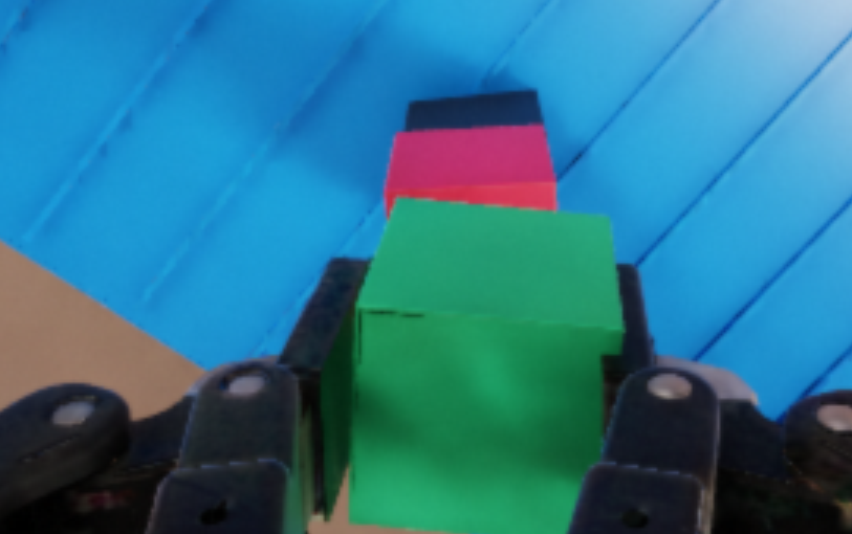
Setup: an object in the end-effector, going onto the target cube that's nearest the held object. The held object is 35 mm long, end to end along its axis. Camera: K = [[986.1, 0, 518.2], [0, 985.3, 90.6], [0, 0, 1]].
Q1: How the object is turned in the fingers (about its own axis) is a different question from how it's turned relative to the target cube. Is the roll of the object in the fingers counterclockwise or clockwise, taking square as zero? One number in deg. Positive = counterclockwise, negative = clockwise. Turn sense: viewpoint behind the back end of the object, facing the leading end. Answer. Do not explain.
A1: -7
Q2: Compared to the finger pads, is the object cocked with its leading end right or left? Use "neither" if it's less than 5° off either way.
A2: neither
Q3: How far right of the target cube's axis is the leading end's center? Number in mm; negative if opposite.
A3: +3.5
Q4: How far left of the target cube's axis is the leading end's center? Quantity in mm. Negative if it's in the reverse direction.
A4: -3.5
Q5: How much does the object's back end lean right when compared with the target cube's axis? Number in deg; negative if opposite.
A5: -5
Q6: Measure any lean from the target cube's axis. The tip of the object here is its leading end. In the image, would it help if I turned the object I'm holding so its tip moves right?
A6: No
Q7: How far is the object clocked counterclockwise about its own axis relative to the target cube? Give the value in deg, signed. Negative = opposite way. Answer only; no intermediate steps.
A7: -7
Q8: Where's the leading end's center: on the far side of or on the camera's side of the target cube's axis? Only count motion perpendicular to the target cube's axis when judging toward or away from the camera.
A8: Camera's side
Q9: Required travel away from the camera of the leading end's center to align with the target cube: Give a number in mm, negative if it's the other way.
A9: +12.4
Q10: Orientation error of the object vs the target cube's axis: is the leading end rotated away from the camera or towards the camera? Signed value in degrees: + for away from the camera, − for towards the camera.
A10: 0
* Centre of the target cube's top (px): [475, 263]
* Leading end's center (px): [495, 299]
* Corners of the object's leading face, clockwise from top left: [396, 195], [610, 214], [588, 398], [387, 379]
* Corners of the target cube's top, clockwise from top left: [382, 190], [557, 180], [561, 332], [396, 343]
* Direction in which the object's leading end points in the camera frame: [0.04, -0.30, 0.95]
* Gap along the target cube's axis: 37.5 mm
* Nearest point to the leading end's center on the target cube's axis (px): [477, 364]
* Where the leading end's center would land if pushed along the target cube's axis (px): [489, 208]
